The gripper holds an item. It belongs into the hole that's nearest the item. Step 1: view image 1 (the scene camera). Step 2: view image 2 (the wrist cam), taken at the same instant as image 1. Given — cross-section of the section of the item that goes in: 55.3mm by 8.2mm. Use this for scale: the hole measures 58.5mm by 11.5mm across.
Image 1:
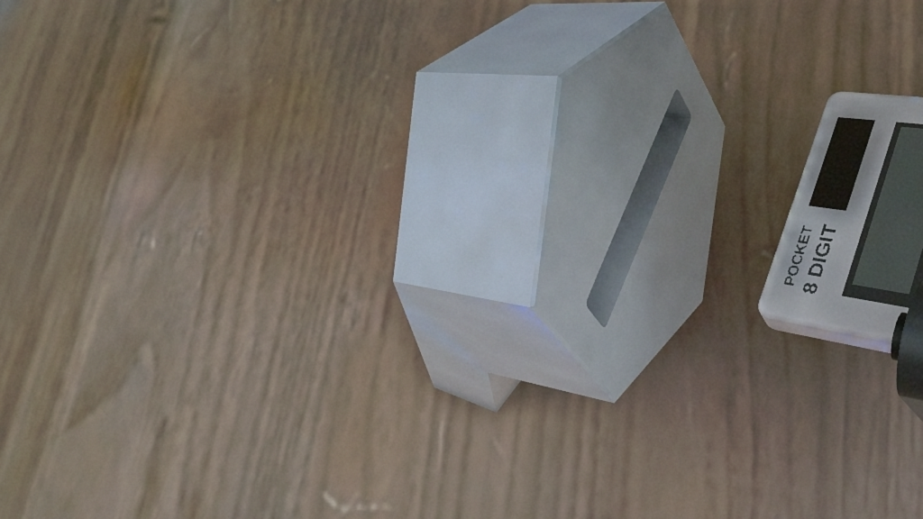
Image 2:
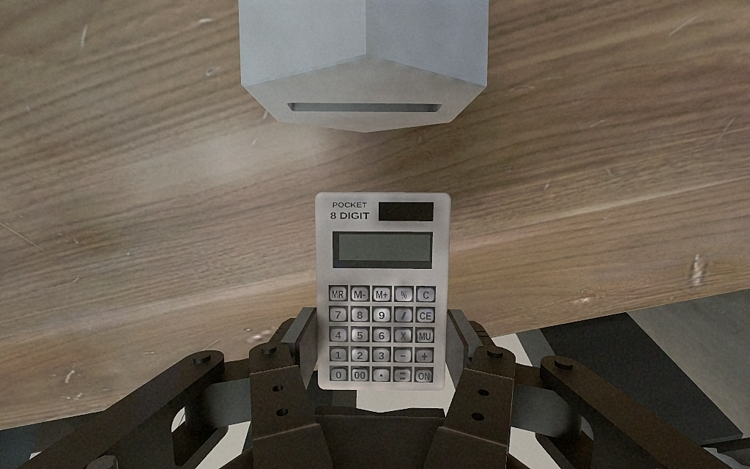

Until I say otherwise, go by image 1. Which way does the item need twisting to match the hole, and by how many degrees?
Clockwise, 3.1°
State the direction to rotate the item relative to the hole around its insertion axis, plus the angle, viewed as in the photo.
clockwise, 3.1°
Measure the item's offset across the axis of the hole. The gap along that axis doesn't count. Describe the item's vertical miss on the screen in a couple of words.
Too far up
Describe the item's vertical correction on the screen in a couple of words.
Move it down
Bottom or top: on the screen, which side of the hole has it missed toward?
top
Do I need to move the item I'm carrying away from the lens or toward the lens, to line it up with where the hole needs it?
I need to move it toward the lens.
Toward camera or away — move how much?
8.3 mm toward the camera.
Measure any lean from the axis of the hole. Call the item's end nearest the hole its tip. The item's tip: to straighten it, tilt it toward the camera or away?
Away, by 1.7°.
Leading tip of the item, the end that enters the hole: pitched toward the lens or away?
Toward the lens
